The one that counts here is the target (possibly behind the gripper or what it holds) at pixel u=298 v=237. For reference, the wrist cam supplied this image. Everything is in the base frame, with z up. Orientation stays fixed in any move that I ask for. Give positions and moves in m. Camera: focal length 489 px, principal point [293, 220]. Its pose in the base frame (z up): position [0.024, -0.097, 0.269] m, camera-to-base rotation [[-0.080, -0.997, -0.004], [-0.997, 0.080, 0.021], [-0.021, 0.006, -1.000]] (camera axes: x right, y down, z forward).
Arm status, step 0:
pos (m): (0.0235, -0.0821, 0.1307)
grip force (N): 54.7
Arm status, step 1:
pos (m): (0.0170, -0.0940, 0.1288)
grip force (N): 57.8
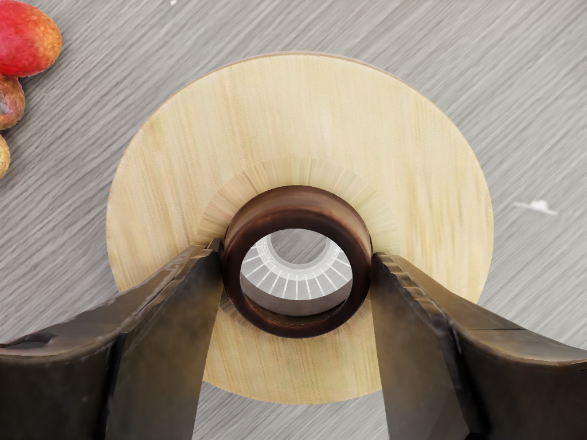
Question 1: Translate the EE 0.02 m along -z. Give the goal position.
(0.0170, -0.0940, 0.1088)
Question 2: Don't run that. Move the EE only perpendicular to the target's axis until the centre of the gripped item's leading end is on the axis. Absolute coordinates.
(0.0168, -0.0938, 0.1288)
